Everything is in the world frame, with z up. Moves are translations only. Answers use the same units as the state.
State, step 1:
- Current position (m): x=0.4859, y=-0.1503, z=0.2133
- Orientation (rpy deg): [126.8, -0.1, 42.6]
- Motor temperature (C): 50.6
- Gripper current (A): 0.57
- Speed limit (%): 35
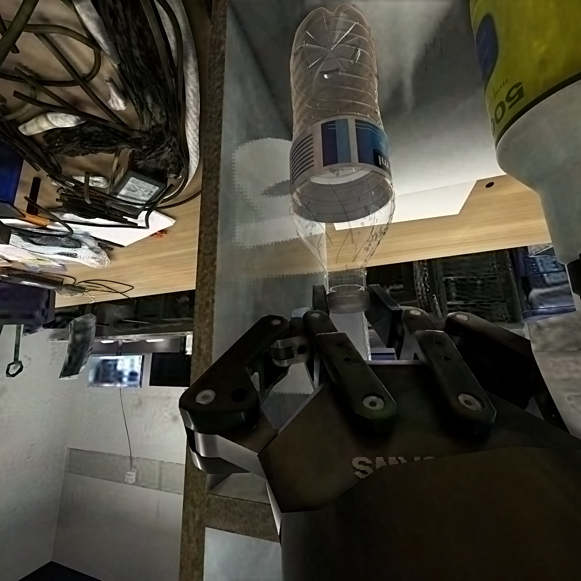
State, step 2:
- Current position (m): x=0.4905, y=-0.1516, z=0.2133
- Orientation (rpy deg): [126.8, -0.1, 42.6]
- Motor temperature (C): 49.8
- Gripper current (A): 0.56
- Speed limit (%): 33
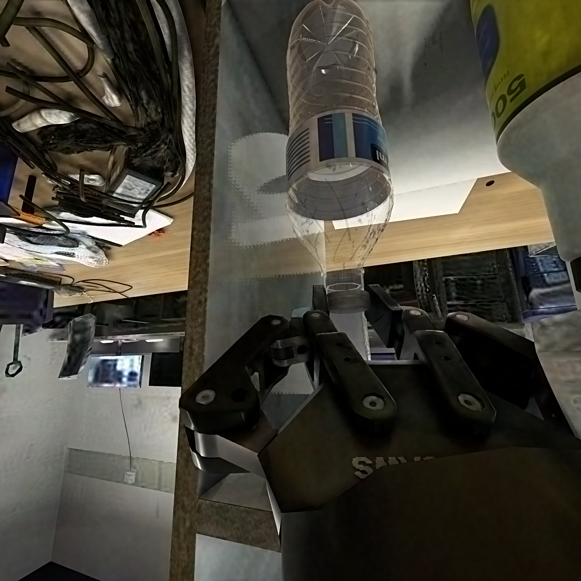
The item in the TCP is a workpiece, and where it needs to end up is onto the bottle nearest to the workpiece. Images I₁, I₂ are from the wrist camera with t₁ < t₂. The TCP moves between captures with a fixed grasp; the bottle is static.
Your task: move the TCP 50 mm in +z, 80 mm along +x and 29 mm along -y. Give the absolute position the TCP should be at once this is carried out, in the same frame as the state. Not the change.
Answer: x=0.5705, y=-0.1806, z=0.2633

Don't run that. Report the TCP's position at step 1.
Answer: x=0.4859, y=-0.1503, z=0.2133

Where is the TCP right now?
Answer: x=0.4905, y=-0.1516, z=0.2133
